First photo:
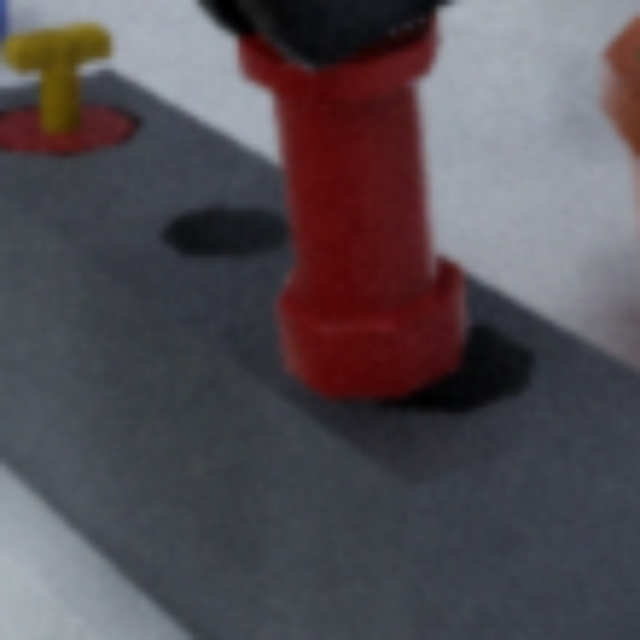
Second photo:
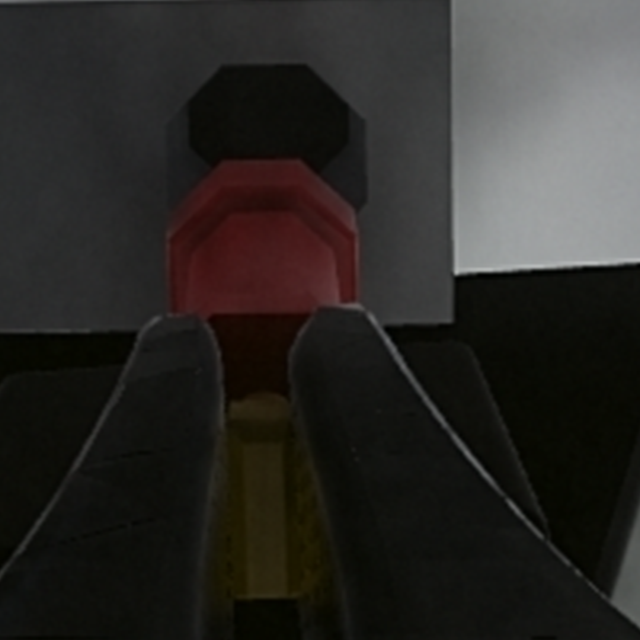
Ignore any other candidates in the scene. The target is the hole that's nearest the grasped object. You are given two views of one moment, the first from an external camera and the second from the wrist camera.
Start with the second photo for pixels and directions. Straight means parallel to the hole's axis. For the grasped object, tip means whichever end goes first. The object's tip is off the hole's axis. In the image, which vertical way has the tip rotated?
Up
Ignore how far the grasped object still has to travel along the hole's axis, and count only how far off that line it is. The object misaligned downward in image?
Yes
